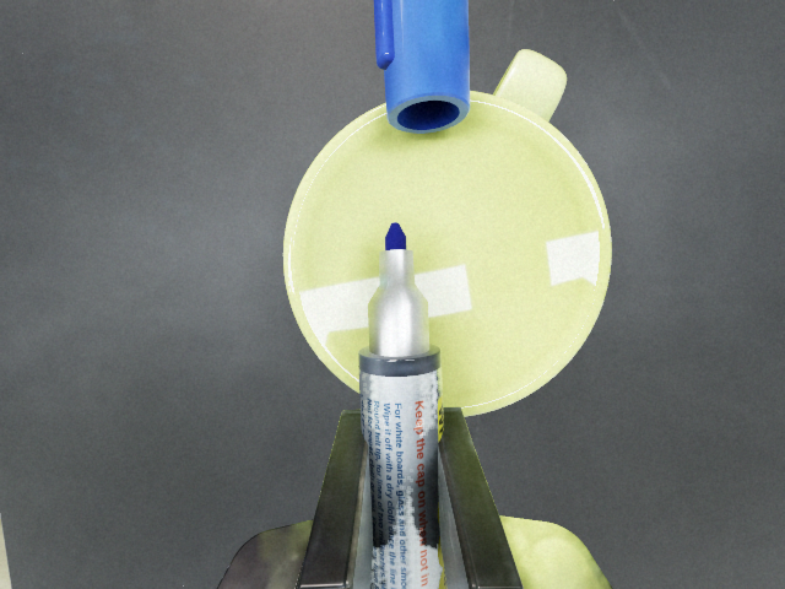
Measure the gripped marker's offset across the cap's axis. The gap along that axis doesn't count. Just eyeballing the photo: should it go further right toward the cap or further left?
It should go further right.
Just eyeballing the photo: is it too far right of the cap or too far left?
It's too far left.
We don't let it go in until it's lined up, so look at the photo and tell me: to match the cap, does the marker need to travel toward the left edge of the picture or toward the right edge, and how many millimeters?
Toward the right edge, 8.0 mm
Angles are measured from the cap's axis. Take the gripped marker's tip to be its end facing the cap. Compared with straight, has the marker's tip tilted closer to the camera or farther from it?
Farther from the camera.
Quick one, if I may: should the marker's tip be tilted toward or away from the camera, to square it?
Toward
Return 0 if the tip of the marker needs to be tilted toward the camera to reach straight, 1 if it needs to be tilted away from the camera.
0
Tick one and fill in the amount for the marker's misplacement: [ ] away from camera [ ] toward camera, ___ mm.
Toward camera, 2.8 mm
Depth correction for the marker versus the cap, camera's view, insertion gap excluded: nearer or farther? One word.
farther
